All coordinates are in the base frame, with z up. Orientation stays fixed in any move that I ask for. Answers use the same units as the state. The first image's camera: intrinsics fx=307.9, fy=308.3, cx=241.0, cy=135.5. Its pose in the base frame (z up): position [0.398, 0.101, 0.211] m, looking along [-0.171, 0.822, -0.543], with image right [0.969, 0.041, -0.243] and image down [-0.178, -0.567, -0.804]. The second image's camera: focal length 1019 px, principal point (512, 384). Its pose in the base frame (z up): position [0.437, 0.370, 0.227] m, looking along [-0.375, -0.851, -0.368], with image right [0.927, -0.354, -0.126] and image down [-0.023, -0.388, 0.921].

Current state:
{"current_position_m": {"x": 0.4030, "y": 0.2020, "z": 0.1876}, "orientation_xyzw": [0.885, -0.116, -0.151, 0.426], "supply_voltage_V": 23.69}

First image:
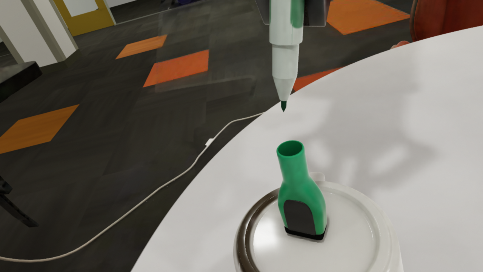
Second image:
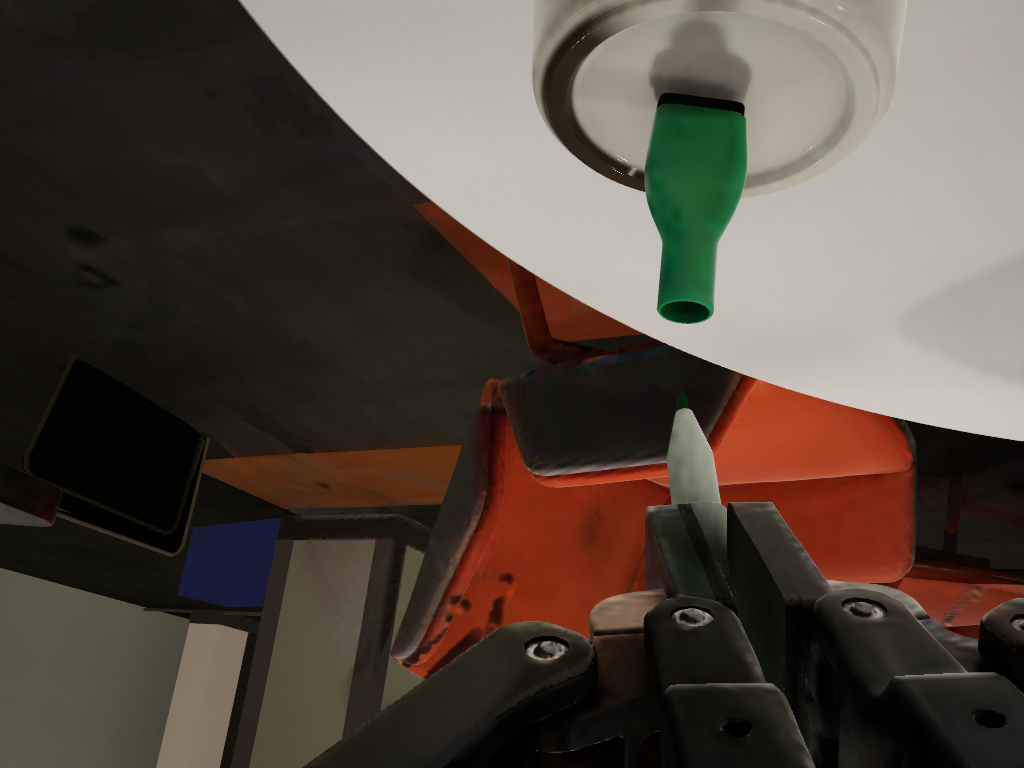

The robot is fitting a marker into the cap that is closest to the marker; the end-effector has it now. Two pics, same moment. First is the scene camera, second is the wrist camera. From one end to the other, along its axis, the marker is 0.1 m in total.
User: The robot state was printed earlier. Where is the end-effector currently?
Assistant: {"x": 0.4030, "y": 0.2020, "z": 0.1876}
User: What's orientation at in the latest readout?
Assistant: [0.885, -0.116, -0.151, 0.426]
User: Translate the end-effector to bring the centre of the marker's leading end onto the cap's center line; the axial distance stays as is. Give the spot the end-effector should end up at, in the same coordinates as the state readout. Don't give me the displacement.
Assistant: {"x": 0.4028, "y": 0.2016, "z": 0.1876}
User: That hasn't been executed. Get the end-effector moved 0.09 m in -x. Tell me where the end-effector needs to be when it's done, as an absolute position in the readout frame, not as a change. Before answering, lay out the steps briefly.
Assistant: Now at {"x": 0.4030, "y": 0.2020, "z": 0.1876}
Move by {"x": -0.0900, "y": 0.0000, "z": 0.0000}
x: 0.4030 - 0.0900 = 0.3130
y: 0.2020 + 0.0000 = 0.2020
z: 0.1876 + 0.0000 = 0.1876
=> {"x": 0.3130, "y": 0.2020, "z": 0.1876}
